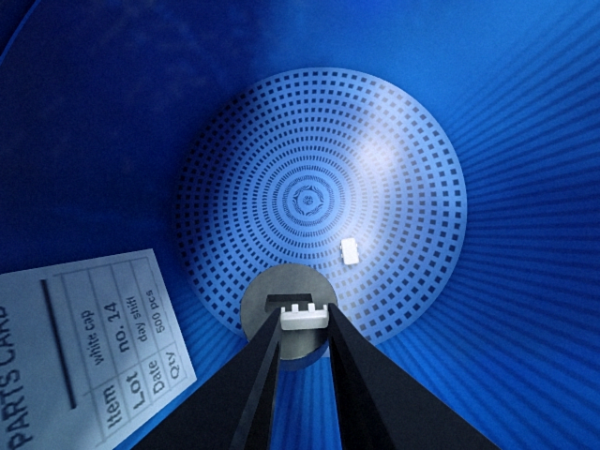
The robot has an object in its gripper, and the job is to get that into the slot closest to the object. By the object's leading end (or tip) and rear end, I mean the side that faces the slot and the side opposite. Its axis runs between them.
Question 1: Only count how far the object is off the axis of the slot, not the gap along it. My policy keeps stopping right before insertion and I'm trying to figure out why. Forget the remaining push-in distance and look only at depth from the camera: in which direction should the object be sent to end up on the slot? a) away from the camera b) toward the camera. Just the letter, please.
a
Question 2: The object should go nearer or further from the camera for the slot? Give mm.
Further, 13.3 mm.
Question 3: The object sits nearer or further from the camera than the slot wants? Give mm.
Nearer, 13.3 mm.
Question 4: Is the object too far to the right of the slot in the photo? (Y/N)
Y
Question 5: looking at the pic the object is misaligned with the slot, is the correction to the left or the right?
to the left
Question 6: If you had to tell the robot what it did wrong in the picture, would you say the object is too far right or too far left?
I'd say it's too far right.
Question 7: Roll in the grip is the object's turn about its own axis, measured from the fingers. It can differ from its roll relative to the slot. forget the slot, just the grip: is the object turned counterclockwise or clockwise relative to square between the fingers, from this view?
counterclockwise
